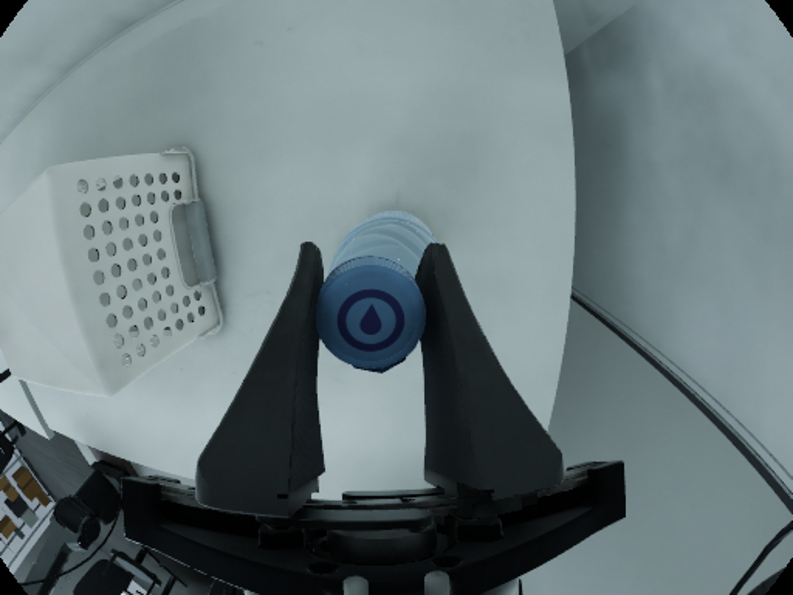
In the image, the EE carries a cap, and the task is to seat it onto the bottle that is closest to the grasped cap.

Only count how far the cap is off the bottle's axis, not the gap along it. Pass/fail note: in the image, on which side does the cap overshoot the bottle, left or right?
Left

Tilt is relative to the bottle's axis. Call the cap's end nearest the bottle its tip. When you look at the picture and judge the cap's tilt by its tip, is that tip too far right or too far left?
The tip is too far left.

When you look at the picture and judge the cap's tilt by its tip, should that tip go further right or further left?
The tip should go further right.

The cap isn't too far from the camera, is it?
No, it isn't.
